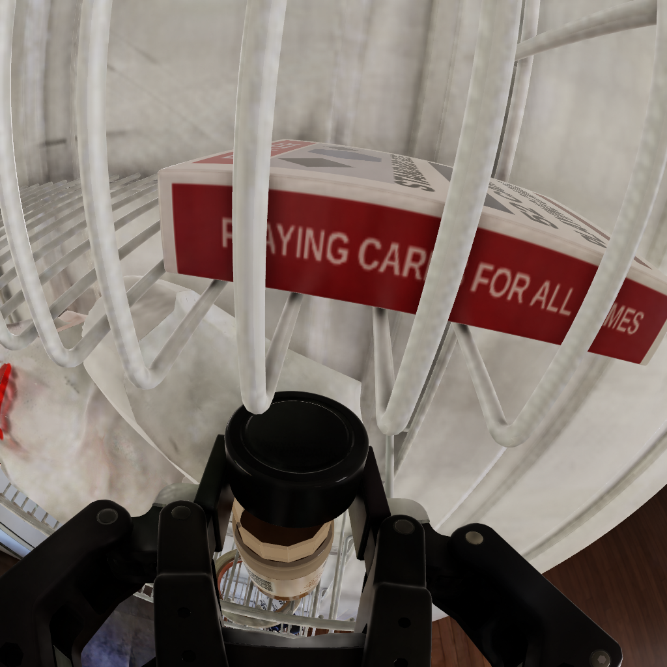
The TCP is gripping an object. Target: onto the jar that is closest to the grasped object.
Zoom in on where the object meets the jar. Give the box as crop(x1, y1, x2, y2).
crop(160, 420, 370, 630)
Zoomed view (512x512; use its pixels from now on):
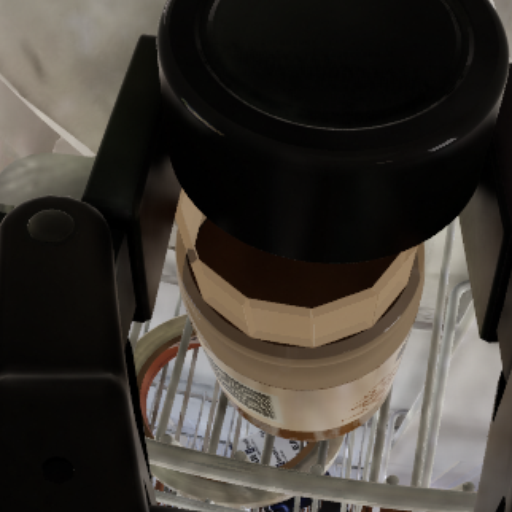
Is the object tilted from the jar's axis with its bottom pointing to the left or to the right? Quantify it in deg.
left, 1°
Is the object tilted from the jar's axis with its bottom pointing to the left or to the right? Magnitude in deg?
left, 1°
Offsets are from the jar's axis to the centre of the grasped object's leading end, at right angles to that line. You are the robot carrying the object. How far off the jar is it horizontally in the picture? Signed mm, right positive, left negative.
+3.8 mm
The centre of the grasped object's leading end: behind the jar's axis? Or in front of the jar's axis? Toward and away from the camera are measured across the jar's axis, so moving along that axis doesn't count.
behind
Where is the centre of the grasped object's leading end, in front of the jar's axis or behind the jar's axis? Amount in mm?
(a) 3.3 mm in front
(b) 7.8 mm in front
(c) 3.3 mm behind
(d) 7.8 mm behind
c
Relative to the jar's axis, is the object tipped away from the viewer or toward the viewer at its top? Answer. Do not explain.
away
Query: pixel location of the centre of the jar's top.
(298, 201)
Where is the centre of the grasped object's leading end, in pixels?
(326, 132)
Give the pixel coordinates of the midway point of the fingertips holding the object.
(327, 101)
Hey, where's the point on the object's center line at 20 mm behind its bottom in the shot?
(335, 27)
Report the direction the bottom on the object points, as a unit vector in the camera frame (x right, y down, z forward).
[-0.12, 0.90, 0.41]
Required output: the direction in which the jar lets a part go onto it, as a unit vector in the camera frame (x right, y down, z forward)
[-0.12, 0.81, 0.57]
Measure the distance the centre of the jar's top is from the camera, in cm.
13.0 cm
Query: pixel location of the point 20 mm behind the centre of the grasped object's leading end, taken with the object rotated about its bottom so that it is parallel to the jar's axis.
(331, 48)
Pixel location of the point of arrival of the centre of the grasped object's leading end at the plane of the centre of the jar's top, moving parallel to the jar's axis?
(324, 184)
